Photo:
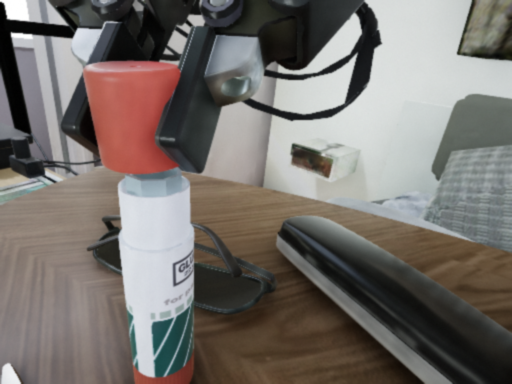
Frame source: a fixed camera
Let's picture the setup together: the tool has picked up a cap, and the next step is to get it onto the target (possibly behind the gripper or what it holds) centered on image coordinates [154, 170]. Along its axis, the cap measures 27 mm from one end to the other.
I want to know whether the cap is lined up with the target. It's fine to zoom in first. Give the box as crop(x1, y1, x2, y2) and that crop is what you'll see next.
crop(60, 0, 260, 200)
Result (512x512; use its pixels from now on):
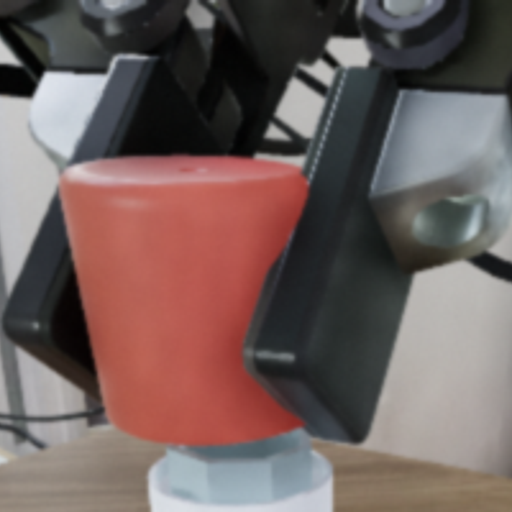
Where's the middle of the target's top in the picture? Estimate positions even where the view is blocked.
(241, 437)
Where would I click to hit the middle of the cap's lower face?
(225, 400)
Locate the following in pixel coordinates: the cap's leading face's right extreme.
(333, 392)
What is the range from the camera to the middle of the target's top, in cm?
10.7 cm
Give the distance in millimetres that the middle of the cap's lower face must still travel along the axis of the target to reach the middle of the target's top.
6.5 mm
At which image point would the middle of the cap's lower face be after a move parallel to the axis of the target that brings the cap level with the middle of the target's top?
(228, 449)
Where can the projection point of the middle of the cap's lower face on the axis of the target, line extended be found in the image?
(238, 390)
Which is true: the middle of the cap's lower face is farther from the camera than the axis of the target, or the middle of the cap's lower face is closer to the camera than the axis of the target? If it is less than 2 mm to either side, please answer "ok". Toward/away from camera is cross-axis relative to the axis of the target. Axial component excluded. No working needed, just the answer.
Closer
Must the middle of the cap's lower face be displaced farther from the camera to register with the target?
Yes
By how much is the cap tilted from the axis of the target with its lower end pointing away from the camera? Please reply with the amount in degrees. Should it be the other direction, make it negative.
4
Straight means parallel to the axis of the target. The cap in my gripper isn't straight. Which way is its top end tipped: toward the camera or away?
Toward the camera.
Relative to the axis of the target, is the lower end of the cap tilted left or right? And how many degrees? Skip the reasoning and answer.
4 degrees right
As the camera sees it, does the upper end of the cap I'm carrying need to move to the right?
Yes
